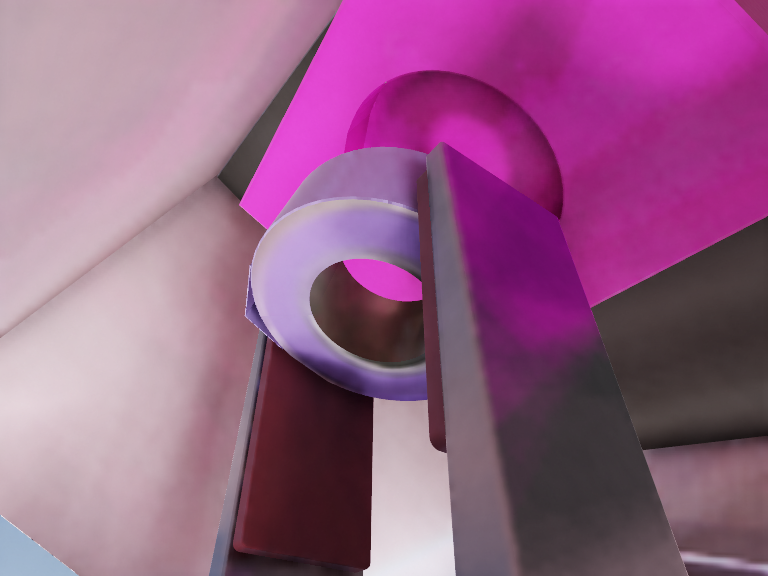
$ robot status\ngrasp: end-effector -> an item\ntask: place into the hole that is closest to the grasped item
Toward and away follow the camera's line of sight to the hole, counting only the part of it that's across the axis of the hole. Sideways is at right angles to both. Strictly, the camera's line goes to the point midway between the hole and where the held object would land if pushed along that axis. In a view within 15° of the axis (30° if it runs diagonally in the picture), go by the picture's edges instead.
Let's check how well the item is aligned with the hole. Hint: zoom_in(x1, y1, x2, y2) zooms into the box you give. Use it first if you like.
zoom_in(190, 0, 640, 450)
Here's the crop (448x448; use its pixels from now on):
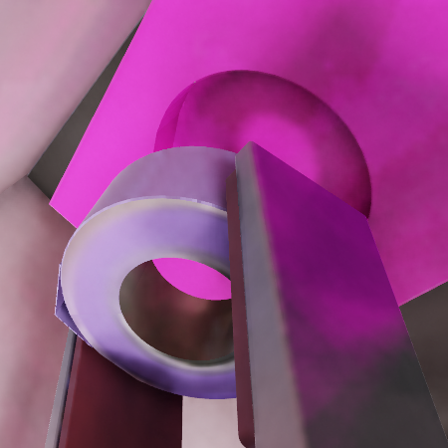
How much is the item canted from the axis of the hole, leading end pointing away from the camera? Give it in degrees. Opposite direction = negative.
11
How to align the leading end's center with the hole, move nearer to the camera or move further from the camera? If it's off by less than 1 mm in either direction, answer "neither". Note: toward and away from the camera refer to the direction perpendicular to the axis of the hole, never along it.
Nearer
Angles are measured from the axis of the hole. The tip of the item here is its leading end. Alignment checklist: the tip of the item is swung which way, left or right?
left
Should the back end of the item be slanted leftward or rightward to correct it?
It should be slanted leftward.
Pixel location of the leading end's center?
(198, 254)
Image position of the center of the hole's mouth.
(247, 185)
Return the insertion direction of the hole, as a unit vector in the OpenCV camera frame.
[0.47, -0.62, 0.63]
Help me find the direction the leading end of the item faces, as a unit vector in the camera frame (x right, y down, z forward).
[0.24, -0.62, 0.75]
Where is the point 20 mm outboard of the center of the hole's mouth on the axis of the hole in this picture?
(204, 238)
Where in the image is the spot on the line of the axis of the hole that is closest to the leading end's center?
(201, 242)
